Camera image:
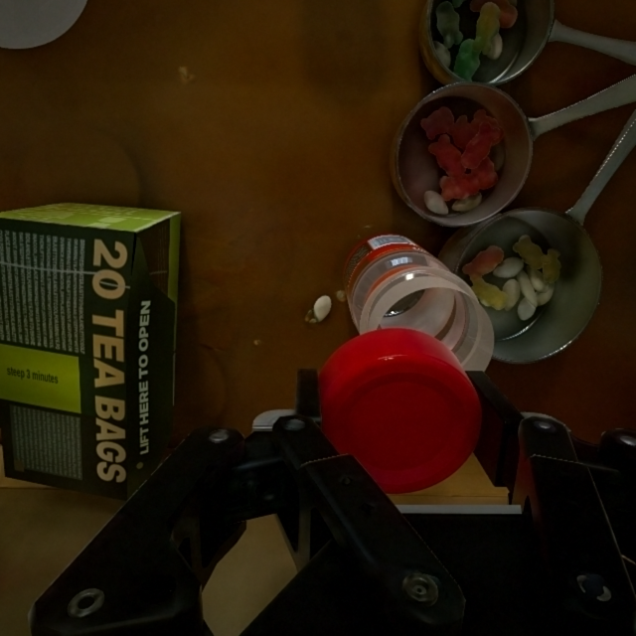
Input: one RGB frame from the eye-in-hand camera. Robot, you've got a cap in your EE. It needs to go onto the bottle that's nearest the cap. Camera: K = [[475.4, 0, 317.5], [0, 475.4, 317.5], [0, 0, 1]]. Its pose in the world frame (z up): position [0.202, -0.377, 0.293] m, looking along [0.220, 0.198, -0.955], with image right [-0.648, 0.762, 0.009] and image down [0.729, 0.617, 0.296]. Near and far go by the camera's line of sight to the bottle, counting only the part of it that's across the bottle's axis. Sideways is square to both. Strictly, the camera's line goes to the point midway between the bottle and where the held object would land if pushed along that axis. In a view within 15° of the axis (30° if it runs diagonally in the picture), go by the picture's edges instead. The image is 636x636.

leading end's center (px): (390, 397)
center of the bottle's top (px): (422, 330)
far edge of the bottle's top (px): (445, 378)
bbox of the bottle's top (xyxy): [363, 272, 482, 384]
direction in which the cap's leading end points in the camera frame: [-0.01, -0.37, 0.93]
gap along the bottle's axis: 35 mm
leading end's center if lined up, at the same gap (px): (445, 363)
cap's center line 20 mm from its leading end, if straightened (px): (400, 426)
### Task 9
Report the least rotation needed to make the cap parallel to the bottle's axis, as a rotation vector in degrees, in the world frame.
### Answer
[3, -3, 0]
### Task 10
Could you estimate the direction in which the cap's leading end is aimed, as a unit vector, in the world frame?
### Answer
[-0.06, -0.05, -1.00]
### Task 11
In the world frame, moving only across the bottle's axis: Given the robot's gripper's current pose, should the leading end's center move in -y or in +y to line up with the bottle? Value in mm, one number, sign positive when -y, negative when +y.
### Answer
-6
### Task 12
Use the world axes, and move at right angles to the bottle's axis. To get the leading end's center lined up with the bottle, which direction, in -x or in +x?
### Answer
-x
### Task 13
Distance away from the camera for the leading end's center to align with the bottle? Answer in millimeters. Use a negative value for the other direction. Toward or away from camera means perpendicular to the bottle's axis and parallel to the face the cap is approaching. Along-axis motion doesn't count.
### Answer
-3
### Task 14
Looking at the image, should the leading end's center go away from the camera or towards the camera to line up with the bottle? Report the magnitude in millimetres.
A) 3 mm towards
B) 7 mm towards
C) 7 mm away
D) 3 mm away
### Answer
A
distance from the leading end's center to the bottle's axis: 22 mm
